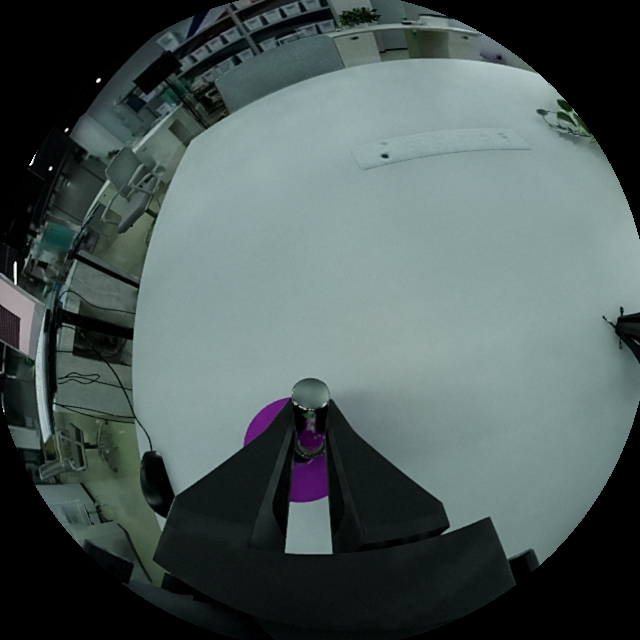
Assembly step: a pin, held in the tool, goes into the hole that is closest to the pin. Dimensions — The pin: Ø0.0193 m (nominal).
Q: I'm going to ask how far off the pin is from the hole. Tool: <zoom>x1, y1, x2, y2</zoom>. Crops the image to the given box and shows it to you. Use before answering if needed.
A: <zoom>250, 390, 380, 520</zoom>
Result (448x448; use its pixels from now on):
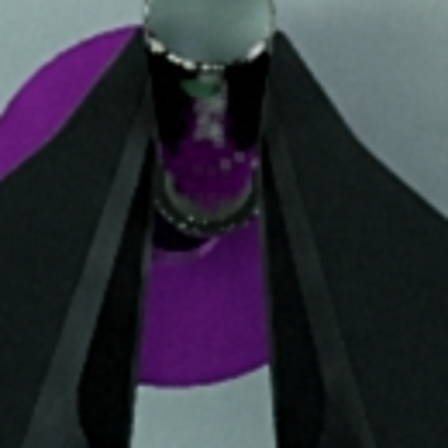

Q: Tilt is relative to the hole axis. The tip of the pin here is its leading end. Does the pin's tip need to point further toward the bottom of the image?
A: No

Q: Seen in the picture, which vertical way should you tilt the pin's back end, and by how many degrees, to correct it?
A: Down, 17°

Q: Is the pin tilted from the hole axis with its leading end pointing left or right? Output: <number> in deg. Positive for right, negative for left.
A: -1

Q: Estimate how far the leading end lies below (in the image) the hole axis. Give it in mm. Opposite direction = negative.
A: -4

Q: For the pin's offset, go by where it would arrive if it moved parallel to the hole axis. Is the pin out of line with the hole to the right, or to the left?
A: right

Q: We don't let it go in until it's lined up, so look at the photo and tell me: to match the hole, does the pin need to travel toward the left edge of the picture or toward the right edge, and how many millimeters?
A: Toward the left edge, 8 mm
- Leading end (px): (207, 188)
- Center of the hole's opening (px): (166, 206)
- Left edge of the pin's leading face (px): (152, 186)
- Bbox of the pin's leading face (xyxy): [152, 139, 262, 239]
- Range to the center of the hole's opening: 14.9 cm
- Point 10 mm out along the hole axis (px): (162, 207)
